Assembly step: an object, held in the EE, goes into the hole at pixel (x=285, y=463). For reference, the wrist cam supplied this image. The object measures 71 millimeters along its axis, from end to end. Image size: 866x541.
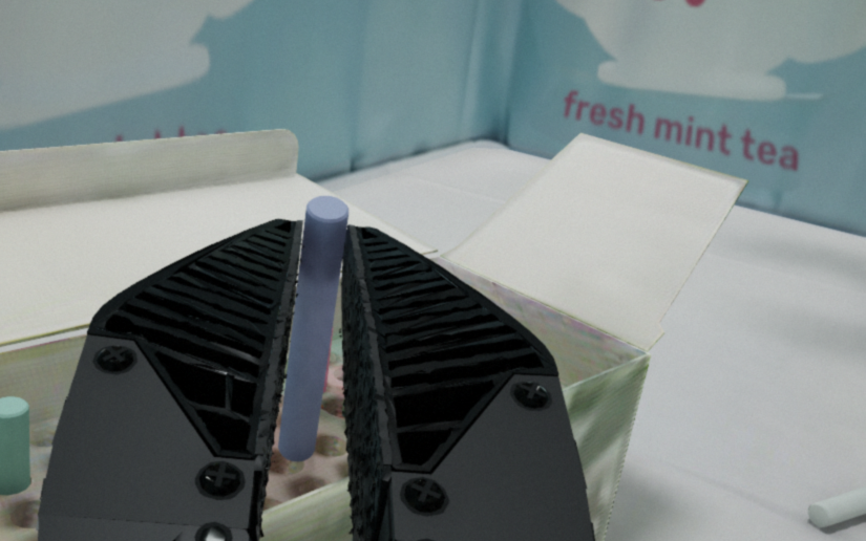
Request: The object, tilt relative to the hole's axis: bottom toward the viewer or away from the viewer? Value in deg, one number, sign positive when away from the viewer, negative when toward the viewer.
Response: 20
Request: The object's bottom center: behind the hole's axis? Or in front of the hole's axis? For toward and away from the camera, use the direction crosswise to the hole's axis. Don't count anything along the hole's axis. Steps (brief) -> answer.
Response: Bottom at (296, 446), hole at (285, 463)
Gap along the axis ≈ 2.2 mm
Pushed straight in, it lands at (295, 454)
Its miss has a component of 9.5 px away from the viewer
Scale that way ≈ 2.47 px/mm
Offset = 9.5 / 2.47 = 3.8 mm
Answer: behind
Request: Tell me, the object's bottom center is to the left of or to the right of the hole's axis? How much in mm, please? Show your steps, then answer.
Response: Bottom at (296, 446), hole at (285, 463)
Gap along the axis ≈ 2.2 mm
Pushed straight in, it lands at (295, 454)
Its miss has a component of 9.2 px to the right
Scale that way ≈ 4.32 px/mm
Offset = 9.2 / 4.32 = 2.1 mm
Answer: 2.1 mm right
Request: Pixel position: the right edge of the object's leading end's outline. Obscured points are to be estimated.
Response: (314, 448)
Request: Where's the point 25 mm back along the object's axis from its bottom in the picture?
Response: (306, 374)
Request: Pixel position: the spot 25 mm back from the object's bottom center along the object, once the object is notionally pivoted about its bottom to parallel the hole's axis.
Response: (306, 350)
